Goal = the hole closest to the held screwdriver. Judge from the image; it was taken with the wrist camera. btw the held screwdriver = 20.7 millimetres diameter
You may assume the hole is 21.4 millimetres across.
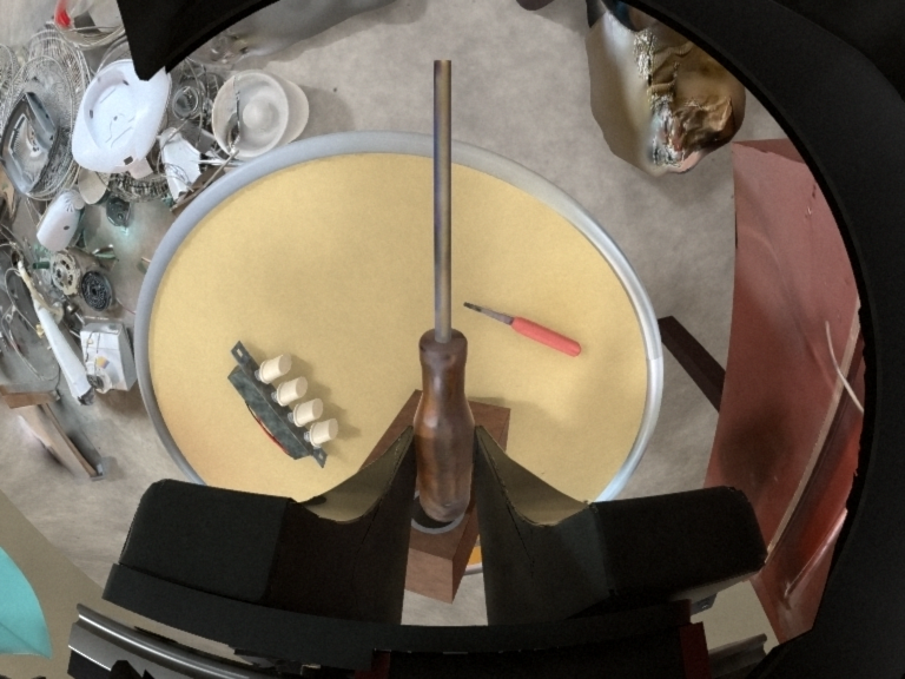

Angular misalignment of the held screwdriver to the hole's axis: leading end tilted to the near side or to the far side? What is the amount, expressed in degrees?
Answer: far side, 4°

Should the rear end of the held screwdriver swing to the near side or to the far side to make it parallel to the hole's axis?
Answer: far side

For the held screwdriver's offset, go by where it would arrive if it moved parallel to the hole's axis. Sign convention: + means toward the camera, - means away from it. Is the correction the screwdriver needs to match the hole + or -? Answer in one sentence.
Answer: The correction is -.

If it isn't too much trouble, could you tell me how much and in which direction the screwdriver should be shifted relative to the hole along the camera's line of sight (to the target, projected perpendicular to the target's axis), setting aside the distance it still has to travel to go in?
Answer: 2.1 mm away from the camera
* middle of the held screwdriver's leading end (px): (444, 505)
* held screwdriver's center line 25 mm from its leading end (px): (444, 469)
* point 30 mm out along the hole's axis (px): (432, 462)
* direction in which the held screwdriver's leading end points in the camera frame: [-0.01, 0.84, 0.54]
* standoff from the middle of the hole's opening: 4.9 mm
